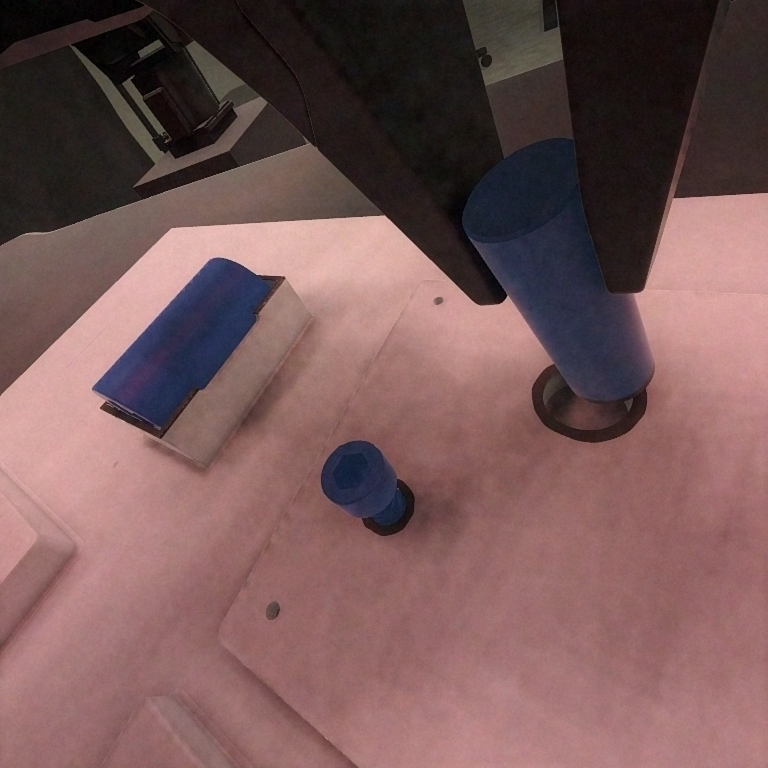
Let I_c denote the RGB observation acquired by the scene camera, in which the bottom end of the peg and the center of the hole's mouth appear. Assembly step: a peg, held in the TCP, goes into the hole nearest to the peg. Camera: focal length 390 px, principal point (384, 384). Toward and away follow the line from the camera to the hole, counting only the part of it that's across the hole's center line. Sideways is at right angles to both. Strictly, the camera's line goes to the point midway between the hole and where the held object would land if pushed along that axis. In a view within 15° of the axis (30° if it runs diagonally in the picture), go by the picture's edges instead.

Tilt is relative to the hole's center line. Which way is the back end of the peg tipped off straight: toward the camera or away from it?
The back end is tipped toward the camera.
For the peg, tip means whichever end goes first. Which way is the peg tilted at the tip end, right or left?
Right
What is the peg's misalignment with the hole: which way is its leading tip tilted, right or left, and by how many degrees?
Right, 14 degrees
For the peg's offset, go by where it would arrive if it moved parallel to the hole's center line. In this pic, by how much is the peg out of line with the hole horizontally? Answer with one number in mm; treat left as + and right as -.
-3.9 mm
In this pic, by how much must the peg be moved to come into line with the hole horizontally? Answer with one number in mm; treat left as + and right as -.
+3.9 mm
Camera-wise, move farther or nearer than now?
Nearer
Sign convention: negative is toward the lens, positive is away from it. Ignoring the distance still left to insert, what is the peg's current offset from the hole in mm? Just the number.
4.1
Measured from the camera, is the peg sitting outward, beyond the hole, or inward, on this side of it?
Outward
